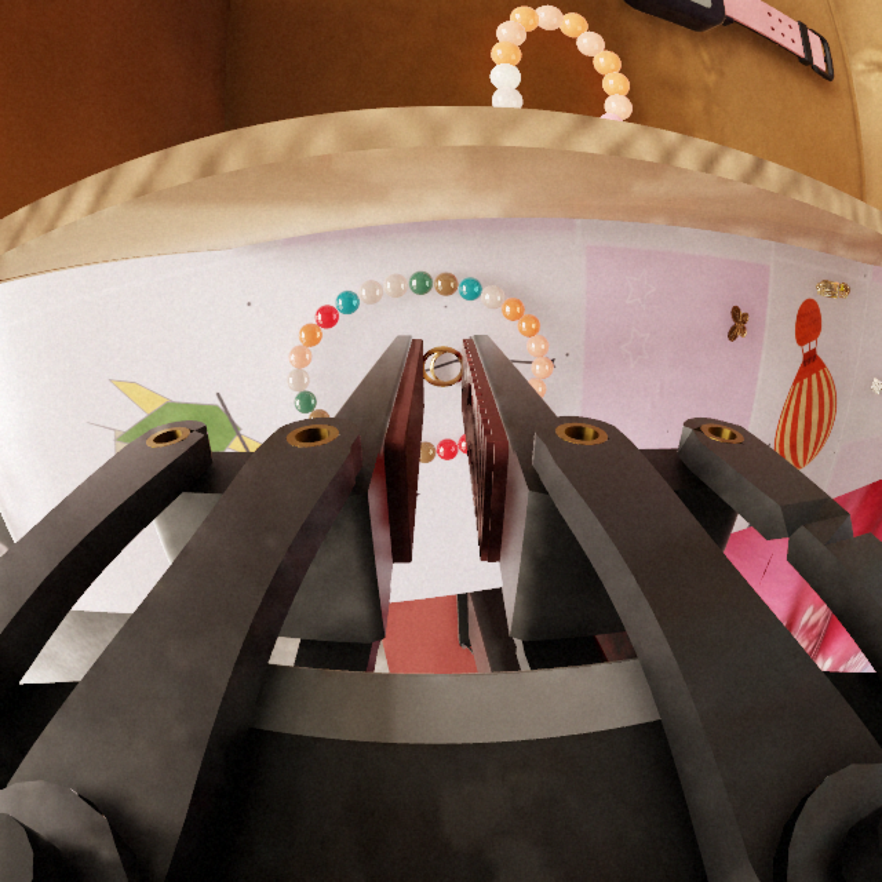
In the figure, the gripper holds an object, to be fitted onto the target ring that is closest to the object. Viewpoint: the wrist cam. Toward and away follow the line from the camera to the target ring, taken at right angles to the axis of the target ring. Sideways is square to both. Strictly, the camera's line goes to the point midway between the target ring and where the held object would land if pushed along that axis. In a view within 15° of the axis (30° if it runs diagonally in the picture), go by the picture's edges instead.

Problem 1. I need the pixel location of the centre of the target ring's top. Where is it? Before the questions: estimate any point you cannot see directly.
(448, 367)
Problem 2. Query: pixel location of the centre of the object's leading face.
(443, 364)
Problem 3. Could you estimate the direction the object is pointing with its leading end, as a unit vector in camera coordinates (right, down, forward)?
[-0.01, -0.63, 0.78]
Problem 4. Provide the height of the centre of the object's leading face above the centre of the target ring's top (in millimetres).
21 mm
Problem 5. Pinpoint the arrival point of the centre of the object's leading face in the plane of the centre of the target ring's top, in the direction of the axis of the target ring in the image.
(434, 349)
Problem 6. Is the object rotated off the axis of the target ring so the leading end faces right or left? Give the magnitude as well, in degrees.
Unclear from this view: probably between 0.0° and 29.0° right. I'd look again from closer, or from another side.
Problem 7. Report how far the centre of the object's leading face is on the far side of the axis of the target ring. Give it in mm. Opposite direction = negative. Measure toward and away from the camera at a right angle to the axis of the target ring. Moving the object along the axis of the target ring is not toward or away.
-8
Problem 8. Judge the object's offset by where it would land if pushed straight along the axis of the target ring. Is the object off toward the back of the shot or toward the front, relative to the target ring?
Toward the front
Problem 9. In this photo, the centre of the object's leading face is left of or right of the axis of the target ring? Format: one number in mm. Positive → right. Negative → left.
-1
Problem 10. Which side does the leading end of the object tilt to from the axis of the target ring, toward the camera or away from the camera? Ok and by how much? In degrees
Can't tell exactly from this view: probably between 34.0° toward and 4.0° toward. I'd look again from closer, or from another side.
